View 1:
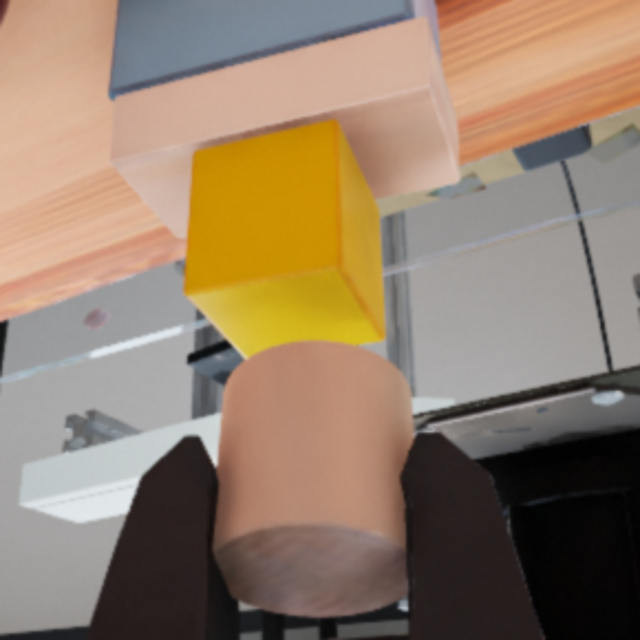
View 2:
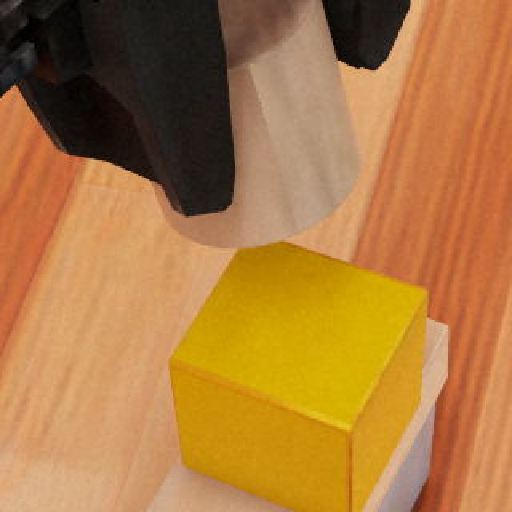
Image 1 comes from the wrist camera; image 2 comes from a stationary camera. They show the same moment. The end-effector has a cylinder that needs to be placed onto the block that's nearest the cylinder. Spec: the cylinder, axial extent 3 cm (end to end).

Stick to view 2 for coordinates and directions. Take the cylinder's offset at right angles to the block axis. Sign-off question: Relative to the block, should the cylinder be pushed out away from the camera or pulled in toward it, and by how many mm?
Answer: In toward the camera, 11.3 mm
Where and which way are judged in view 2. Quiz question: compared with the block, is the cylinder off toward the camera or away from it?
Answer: Away from it
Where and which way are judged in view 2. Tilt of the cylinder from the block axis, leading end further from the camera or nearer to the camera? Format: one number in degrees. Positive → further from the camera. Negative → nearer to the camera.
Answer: -8.9
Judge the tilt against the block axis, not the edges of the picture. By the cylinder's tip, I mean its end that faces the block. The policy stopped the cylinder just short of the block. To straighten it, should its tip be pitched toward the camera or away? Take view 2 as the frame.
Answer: Its tip should be pitched away from the camera.
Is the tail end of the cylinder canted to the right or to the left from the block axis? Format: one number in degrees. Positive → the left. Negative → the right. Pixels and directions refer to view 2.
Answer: 11.4
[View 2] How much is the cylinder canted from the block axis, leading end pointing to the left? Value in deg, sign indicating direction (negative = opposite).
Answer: -11.4
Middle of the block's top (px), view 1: (289, 319)
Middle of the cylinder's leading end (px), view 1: (317, 398)
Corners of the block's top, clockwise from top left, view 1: (180, 295), (343, 266), (387, 342), (245, 363)
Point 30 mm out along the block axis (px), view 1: (289, 483)
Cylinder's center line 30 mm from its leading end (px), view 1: (313, 574)
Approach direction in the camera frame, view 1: [0.00, -0.92, 0.40]
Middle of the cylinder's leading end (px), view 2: (260, 180)
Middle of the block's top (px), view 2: (298, 324)
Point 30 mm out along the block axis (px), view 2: (295, 190)
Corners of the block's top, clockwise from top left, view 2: (249, 225), (431, 287), (352, 433), (164, 361)
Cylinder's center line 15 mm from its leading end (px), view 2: (234, 98)
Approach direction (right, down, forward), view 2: [0.14, 0.60, 0.79]
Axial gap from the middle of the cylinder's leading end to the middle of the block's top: 19.6 mm
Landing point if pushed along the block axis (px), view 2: (263, 265)
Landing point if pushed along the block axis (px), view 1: (315, 288)
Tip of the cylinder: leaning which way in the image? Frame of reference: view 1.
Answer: Right
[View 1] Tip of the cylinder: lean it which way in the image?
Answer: Left
